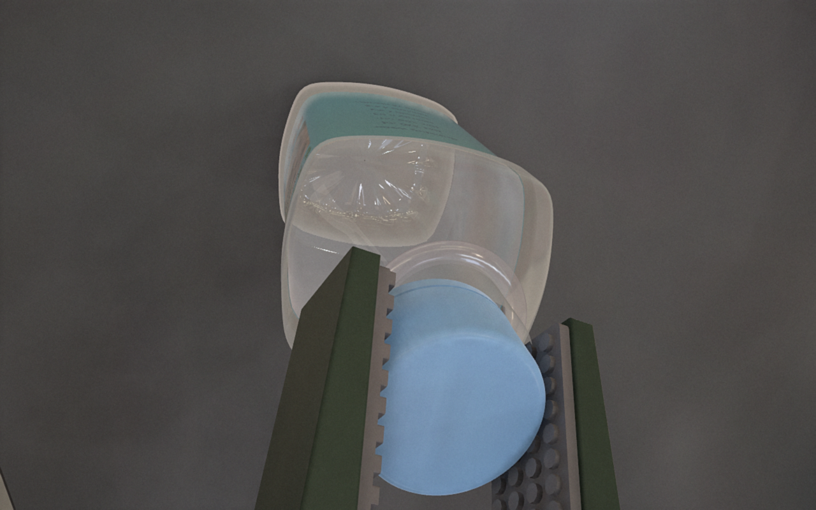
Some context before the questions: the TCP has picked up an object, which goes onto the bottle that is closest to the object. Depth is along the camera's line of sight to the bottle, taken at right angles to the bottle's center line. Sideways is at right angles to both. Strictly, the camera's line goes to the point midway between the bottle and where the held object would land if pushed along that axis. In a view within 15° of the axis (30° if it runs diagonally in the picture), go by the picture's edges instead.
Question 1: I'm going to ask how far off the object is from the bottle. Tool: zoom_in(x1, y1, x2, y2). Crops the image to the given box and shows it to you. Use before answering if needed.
zoom_in(200, 130, 580, 510)
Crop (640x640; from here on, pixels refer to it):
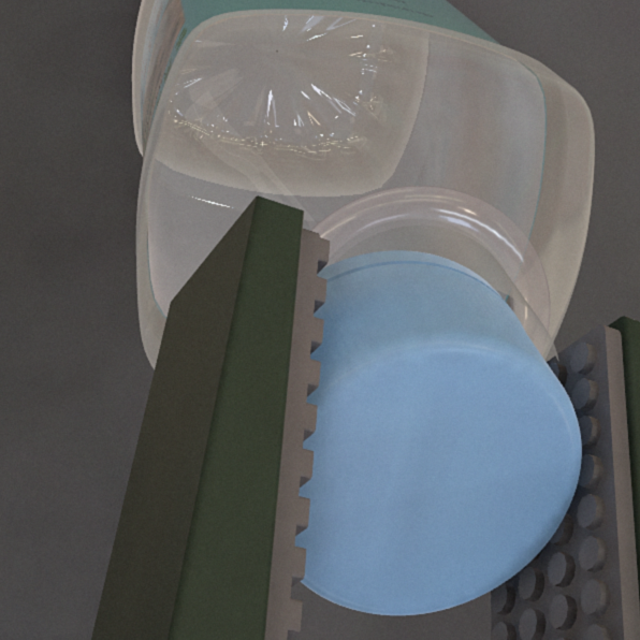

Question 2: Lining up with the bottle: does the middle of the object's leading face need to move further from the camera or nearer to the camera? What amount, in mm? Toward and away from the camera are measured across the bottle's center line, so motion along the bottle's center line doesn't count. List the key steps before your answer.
Leading end at (380,385), bottle at (412,325)
Gap along the axis ≈ 14.7 mm
Pushed straight on, it lands at (357,326)
Its miss has a component of 21.3 px nearer to the camera
Scale that way ≈ 7.72 px/mm
Offset = 21.3 / 7.72 = 2.8 mm
Answer: 2.8 mm further

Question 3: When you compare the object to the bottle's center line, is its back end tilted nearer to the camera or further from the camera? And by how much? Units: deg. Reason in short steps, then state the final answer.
Leading end at (380,385)
10 mm back along its center line: (405,436)
If it were straight, that would be at (399,431)
The difference has a component of 6.6 px further from the camera
At about 8.82 px/mm, that's 6.6 / 8.82 = 0.7 mm
Its back end leans asin(0.7 / 10) = 4° that way, so its leading end points nearer to the camera
Answer: 4 degrees further

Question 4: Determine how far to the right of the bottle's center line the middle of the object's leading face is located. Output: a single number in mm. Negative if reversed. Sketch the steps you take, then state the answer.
Leading end at (380,385), bottle at (412,325)
Gap along the axis ≈ 14.7 mm
Pushed straight on, it lands at (357,326)
Its miss has a component of 50.3 px to the left
Scale that way ≈ 8.63 px/mm
Offset = 50.3 / 8.63 = 5.8 mm
Answer: -5.8

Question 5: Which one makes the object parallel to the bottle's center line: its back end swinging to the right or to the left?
left

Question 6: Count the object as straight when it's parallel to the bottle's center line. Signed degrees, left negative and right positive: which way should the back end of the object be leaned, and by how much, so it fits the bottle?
-2°
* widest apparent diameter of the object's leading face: 300 px
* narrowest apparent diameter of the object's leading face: 251 px
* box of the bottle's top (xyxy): [269, 190, 551, 450]
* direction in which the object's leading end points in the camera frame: [-0.22, -0.38, 0.90]
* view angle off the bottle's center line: 27 degrees
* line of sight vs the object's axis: 33 degrees
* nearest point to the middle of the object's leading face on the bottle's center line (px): (440,383)
